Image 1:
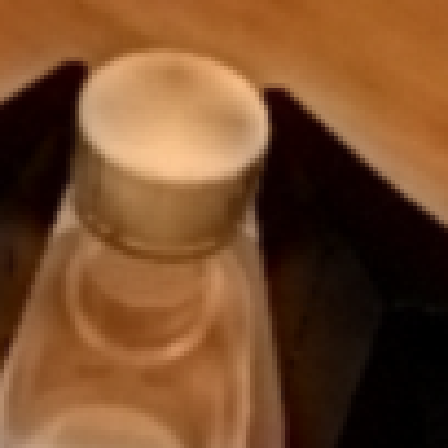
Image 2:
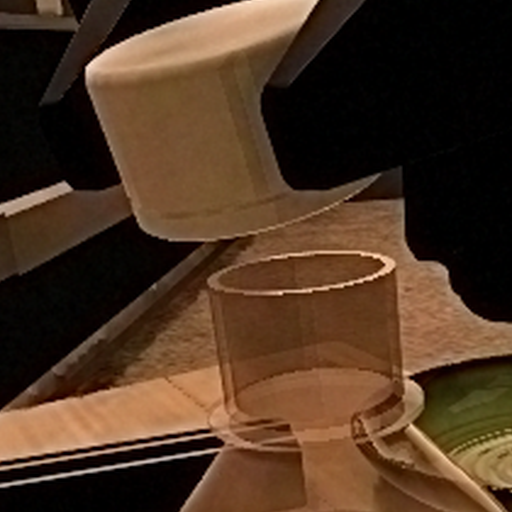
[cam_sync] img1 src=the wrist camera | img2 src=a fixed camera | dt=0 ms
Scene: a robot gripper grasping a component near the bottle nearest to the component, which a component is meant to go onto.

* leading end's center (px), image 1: [160, 190]
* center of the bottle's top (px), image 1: [149, 243]
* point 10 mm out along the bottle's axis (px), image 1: [153, 217]
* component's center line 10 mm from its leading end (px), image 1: [167, 149]
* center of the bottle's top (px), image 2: [301, 270]
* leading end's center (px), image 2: [264, 186]
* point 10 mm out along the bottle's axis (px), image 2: [293, 192]
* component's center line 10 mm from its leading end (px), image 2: [240, 106]
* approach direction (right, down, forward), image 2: [0.08, 0.92, 0.38]
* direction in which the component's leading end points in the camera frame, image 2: [0.23, 0.81, 0.54]
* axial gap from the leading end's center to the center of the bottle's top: 11.5 mm
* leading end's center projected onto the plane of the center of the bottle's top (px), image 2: [275, 277]
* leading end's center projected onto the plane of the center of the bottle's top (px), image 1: [155, 221]
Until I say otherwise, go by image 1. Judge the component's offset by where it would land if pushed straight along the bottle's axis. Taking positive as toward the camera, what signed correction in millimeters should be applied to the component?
+4.6 mm
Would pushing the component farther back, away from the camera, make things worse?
Yes
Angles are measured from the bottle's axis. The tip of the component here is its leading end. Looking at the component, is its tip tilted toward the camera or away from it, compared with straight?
toward
